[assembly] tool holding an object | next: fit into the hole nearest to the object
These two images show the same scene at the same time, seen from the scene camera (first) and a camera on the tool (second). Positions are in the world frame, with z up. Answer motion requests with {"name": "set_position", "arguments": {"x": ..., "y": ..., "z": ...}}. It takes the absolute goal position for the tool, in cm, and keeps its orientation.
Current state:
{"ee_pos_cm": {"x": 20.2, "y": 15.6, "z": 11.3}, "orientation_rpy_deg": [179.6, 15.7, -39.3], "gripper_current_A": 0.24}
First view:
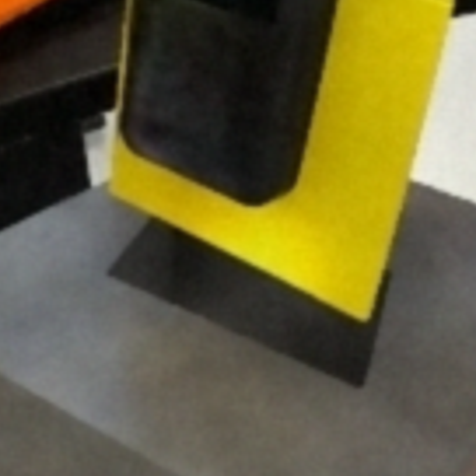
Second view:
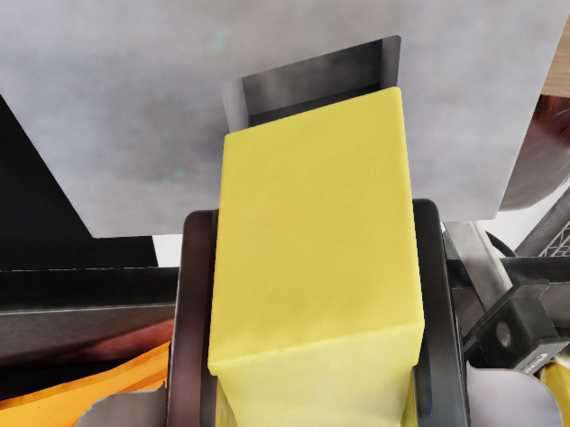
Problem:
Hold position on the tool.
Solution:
{"name": "set_position", "arguments": {"x": 20.2, "y": 15.6, "z": 11.3}}

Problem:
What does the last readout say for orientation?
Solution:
[179.6, 15.7, -39.3]
